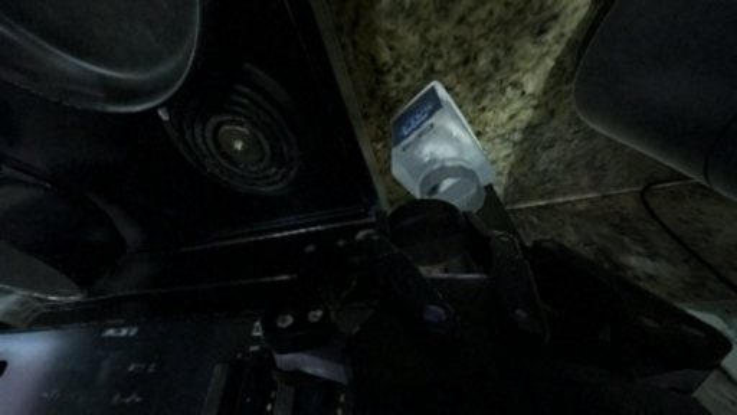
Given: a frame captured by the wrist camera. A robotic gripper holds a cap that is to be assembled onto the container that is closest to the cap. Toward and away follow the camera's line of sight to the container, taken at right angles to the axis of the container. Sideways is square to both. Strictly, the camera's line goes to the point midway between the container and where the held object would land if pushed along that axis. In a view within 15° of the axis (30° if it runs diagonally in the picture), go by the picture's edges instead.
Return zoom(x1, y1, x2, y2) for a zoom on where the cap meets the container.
zoom(280, 100, 520, 340)
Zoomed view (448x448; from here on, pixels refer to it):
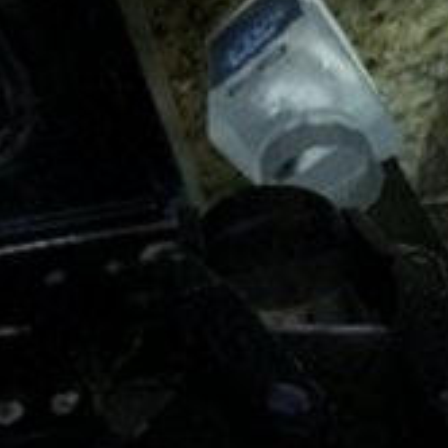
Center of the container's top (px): [322, 189]
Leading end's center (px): [267, 233]
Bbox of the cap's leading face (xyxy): [196, 183, 341, 272]
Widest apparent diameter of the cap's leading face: 146 px
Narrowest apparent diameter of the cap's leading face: 89 px
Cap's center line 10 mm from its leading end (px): [270, 254]
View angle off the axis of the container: 43 degrees
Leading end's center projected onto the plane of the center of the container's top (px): [260, 187]
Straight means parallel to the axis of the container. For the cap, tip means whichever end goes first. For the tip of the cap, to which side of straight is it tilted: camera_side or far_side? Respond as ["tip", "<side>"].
["tip", "camera_side"]
